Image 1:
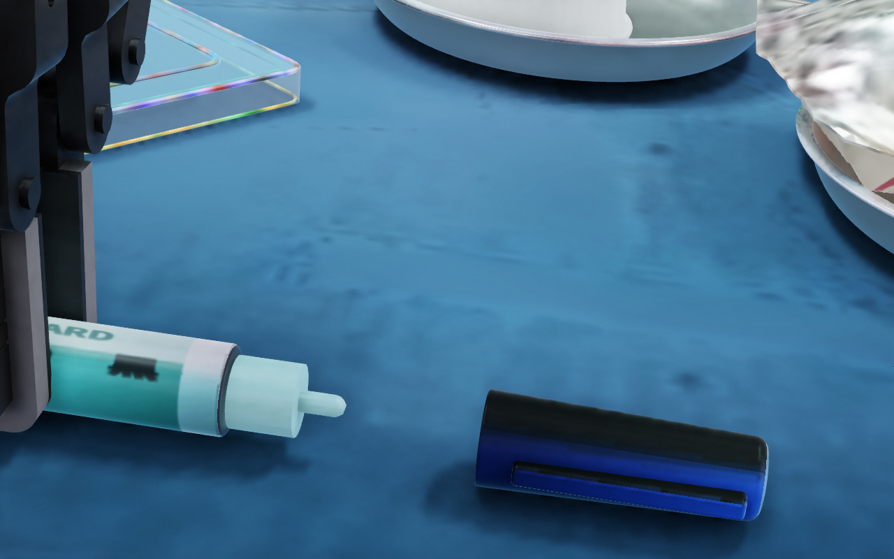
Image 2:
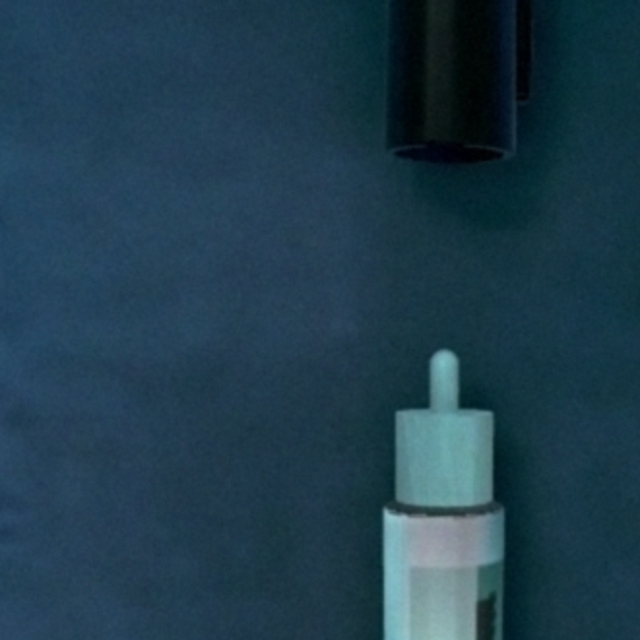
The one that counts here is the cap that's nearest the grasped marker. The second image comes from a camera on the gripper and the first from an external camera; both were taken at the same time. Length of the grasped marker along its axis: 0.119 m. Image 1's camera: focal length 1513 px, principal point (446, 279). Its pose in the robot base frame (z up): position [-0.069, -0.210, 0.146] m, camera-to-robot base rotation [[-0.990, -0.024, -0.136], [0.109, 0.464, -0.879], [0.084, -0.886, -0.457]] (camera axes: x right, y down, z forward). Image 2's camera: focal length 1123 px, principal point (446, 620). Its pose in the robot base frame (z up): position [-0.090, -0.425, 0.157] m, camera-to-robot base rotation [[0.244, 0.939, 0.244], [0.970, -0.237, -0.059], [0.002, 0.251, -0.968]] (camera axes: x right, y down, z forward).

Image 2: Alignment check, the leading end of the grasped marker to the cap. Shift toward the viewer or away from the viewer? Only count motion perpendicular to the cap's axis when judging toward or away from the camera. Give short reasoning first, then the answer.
Image 2: leading end at (444, 349), cap at (449, 154)
Image 1: leading end at (345, 407), cap at (482, 437)
Let g be the gap along the axis, d the offset away from image 2's camera, and s the offset to the right in image 2
s ≈ -0.4 mm
In image 2 it looks 22.9 mm out along the axis: 0.99 g + 0.14 d = 22.9
In image 1 it looks -1.5 mm across the axis (down is positive): 0.84 d + 0.54 s = -1.5
Solving: g = 23.3 mm, d = -1.5 mm
=> Away
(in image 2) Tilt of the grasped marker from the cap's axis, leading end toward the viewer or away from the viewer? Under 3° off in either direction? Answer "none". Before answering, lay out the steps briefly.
If it were straight, the grasped marker would be seen about 91° from end-on
It's seen about 91° from end-on
Its back end leans 91 - 91 = 0°
=> none
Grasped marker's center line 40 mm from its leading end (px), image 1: (115, 373)
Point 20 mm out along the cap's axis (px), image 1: (364, 419)
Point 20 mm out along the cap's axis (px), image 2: (447, 322)
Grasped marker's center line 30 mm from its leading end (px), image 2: (443, 580)
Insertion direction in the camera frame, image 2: [0.01, -0.97, -0.25]
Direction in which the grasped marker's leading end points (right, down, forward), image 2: [0.00, -0.97, -0.25]
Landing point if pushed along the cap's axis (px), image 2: (446, 152)
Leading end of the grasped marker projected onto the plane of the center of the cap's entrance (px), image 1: (483, 428)
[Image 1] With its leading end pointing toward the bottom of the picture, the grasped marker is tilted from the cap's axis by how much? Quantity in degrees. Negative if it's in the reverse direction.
0
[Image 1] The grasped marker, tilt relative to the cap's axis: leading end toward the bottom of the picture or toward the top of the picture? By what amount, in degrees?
0°
